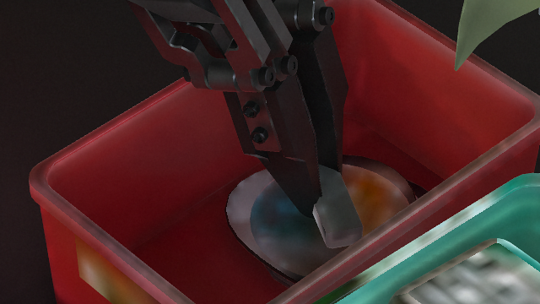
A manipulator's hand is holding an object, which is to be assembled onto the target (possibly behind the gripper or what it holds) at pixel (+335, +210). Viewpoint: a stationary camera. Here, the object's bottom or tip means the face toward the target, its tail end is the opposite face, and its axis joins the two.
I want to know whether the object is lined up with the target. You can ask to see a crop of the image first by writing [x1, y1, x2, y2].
[180, 44, 440, 304]
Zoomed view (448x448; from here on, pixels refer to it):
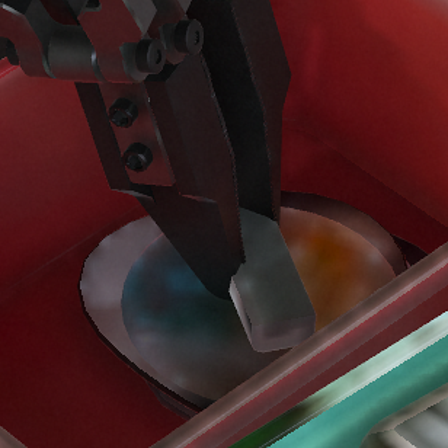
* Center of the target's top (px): [267, 286]
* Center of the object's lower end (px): [257, 287]
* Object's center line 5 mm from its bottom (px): [259, 269]
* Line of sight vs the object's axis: 45 deg
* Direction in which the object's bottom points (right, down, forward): [-0.03, 0.72, 0.69]
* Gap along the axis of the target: 5 mm
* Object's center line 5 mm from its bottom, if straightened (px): [258, 269]
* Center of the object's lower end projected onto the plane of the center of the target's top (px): [257, 306]

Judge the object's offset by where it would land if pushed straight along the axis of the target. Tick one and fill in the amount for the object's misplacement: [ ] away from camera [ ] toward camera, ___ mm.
Toward camera, 6 mm

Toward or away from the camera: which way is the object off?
Toward the camera

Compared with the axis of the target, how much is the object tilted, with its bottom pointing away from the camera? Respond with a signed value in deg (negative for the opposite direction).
1

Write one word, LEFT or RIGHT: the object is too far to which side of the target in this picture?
LEFT

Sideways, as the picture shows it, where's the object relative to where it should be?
Too far left
